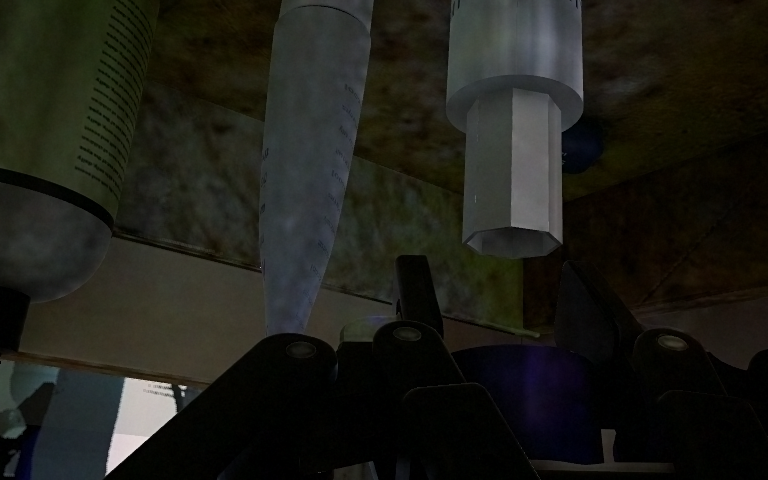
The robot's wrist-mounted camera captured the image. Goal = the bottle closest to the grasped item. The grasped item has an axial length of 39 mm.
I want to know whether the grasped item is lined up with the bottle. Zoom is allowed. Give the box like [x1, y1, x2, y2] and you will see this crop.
[240, 80, 610, 450]
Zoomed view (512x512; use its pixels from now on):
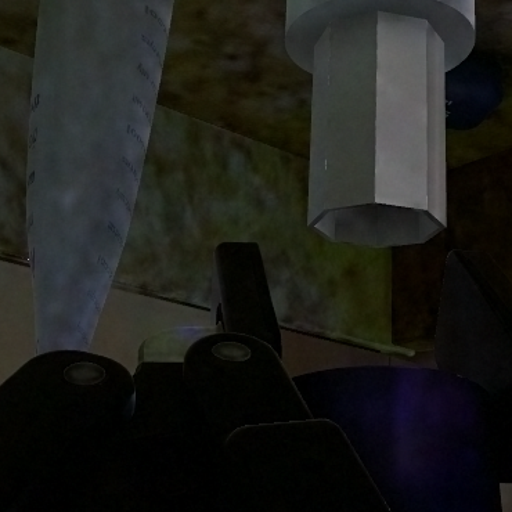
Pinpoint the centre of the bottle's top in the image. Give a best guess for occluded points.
(376, 226)
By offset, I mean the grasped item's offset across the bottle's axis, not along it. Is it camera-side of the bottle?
Yes.
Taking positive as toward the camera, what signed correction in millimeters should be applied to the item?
-12 mm
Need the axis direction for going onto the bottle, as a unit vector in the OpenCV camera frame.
[0.07, -0.94, 0.33]
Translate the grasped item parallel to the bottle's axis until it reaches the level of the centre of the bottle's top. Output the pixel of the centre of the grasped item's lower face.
(373, 201)
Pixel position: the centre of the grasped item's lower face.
(370, 403)
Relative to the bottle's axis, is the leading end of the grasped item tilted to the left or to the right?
Left
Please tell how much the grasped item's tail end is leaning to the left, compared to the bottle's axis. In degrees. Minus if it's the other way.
-4
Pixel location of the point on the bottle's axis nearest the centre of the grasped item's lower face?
(373, 416)
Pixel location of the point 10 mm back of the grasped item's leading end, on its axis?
(374, 469)
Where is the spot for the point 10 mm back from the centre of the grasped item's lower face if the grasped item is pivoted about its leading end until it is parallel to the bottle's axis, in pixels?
(369, 471)
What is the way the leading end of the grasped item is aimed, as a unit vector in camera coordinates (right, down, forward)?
[0.02, -0.88, 0.47]
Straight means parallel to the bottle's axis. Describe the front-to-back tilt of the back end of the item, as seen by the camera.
Leaning toward the camera
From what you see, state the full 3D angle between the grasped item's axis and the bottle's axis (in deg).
9
